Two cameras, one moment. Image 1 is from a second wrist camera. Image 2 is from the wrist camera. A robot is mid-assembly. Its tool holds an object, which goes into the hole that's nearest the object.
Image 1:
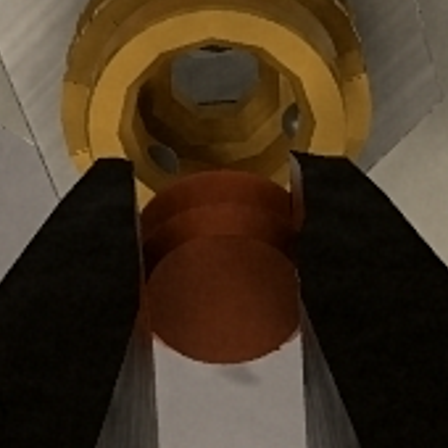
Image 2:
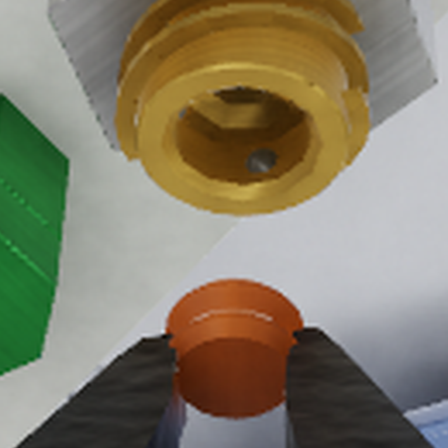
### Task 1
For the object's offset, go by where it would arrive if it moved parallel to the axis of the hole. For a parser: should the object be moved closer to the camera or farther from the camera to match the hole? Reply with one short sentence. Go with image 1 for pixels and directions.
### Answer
It should be moved farther from the camera.
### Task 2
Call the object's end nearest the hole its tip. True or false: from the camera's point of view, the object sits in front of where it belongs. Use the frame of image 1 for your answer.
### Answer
True
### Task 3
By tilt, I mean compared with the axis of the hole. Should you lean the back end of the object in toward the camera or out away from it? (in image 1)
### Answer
toward
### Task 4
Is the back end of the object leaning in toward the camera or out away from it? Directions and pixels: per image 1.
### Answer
away
